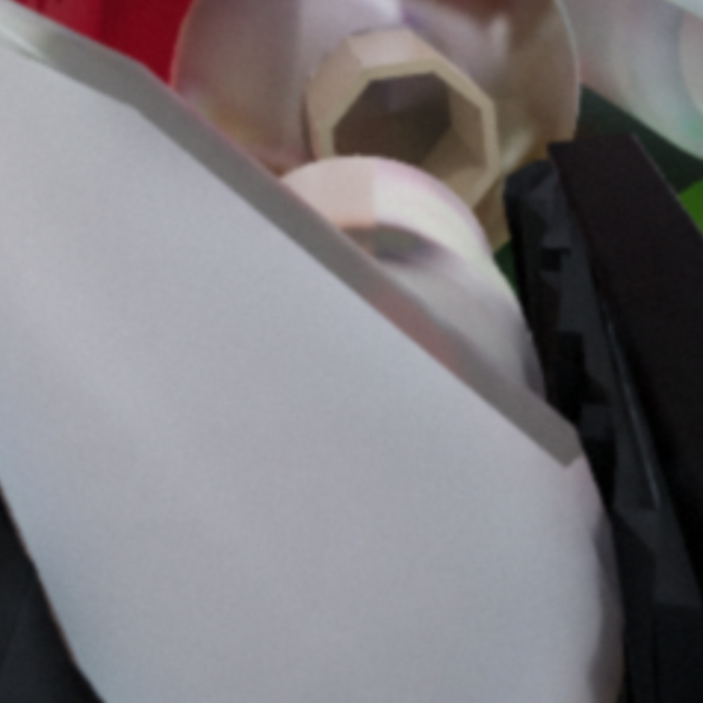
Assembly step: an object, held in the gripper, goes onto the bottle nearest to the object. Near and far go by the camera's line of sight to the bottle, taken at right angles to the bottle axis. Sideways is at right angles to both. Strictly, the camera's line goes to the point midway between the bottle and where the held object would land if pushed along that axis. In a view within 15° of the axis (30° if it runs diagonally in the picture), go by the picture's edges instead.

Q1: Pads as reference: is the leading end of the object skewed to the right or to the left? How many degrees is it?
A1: 1 degree left
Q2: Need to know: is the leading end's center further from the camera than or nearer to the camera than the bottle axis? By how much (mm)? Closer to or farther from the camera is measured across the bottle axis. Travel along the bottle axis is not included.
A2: 1.9 mm further
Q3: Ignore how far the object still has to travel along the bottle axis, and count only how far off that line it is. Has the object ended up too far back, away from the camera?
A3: Yes
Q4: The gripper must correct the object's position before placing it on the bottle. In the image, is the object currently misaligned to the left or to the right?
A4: To the left
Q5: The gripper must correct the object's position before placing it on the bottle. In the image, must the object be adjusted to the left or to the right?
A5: To the right
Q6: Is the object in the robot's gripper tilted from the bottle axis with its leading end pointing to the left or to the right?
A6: Right
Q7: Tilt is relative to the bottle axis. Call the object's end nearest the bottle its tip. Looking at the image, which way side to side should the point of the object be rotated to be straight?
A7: Left
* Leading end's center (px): [356, 294]
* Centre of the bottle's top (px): [410, 148]
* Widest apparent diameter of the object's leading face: 284 px
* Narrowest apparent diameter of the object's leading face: 270 px
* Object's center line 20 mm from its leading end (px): [361, 403]
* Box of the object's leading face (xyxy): [214, 156, 497, 428]
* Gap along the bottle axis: 27.2 mm
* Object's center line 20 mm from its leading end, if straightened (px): [386, 397]
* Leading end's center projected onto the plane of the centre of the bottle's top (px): [329, 203]
